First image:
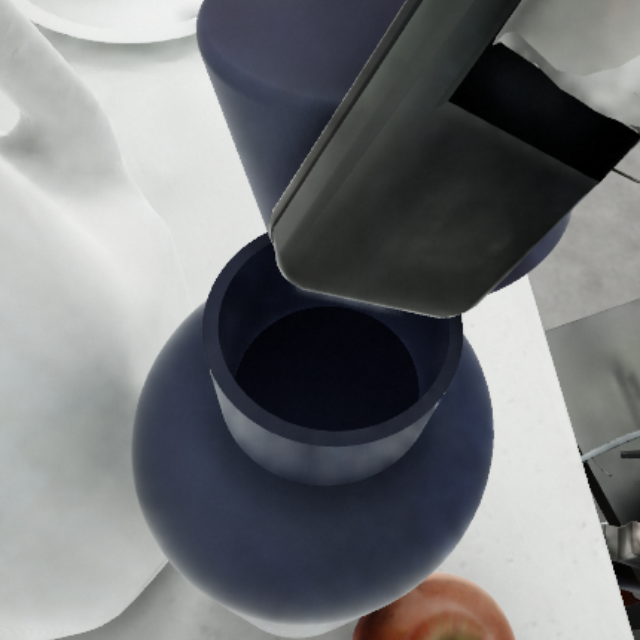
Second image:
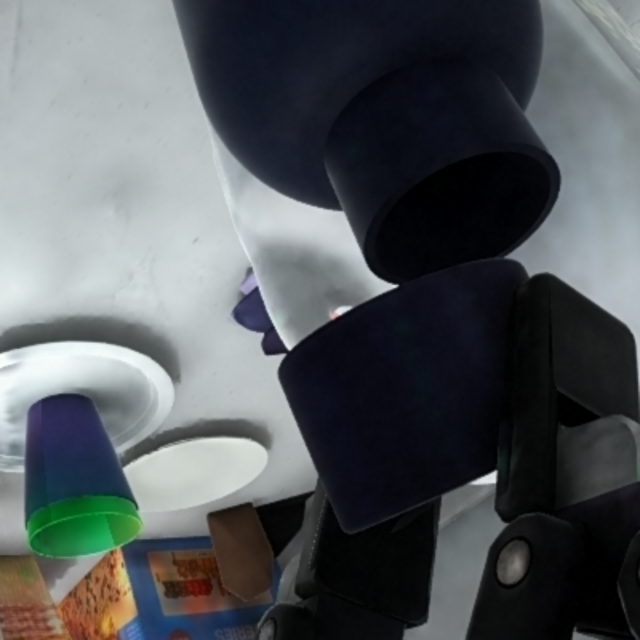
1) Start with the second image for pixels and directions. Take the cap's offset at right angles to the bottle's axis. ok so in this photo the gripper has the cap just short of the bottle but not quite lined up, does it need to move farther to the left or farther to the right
farther to the right
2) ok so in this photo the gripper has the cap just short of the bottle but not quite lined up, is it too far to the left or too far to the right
too far to the left
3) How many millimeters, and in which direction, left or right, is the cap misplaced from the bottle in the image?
16.7 mm, left
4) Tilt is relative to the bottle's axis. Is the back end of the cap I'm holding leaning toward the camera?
No.
